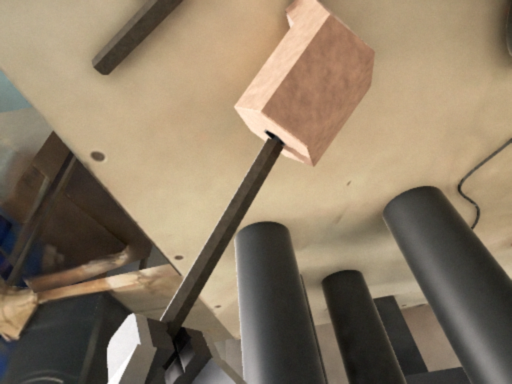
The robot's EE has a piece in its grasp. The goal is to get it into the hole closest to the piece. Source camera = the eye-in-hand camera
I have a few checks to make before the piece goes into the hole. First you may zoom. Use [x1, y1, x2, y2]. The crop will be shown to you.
[210, 110, 310, 210]
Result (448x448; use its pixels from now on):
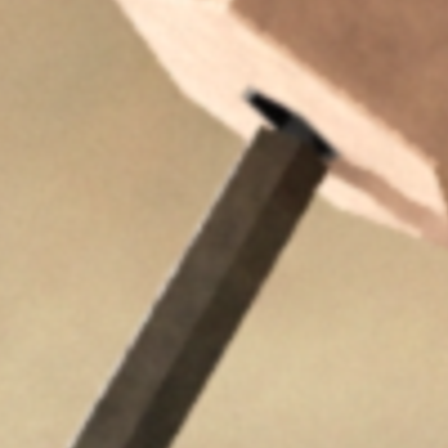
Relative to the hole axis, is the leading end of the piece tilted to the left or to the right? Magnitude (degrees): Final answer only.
Left, 5°
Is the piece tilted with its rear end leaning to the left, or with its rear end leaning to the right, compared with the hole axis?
Right
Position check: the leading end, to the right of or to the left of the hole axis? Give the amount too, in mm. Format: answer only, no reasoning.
Right, 1.7 mm
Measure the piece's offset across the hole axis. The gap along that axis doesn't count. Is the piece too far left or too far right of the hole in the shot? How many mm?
Right, 1.7 mm
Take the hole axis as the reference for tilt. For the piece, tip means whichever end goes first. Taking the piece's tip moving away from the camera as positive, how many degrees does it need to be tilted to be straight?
-9°
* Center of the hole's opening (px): (290, 125)
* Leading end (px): (289, 152)
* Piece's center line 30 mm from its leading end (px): (154, 385)
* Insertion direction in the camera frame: [0.58, -0.82, 0.03]
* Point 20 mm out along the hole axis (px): (183, 275)
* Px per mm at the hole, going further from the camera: 2.1
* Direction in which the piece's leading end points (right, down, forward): [0.49, -0.85, 0.18]
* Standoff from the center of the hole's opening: 1.9 mm
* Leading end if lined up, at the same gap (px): (279, 139)
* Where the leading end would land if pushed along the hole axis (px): (300, 138)
